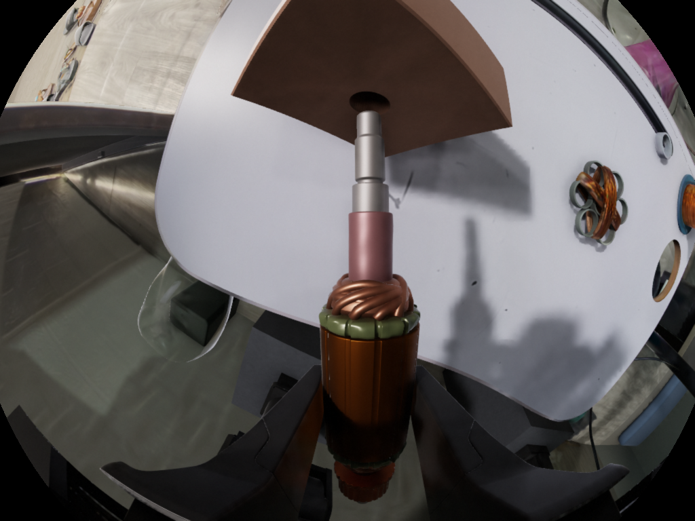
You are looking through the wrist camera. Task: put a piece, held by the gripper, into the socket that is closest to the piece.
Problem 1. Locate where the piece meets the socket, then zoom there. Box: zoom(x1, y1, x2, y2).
zoom(270, 30, 450, 210)
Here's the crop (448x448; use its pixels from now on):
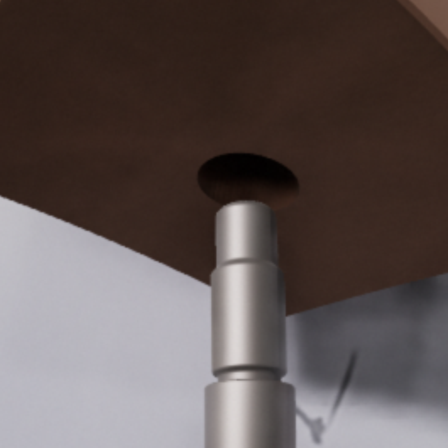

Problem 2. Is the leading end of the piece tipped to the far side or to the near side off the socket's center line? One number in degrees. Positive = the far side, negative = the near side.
-6.9

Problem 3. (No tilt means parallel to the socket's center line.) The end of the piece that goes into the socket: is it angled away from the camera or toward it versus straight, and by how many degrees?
Toward the camera, 6.9°

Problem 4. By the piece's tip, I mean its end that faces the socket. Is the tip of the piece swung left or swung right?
It's swung left.

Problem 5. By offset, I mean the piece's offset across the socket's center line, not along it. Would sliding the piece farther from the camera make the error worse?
No
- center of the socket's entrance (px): (248, 184)
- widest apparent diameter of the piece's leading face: 60 px
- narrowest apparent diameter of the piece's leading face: 26 px
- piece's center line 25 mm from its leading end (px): (249, 391)
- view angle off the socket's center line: 53.5°
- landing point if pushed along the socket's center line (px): (253, 165)
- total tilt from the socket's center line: 11.5°
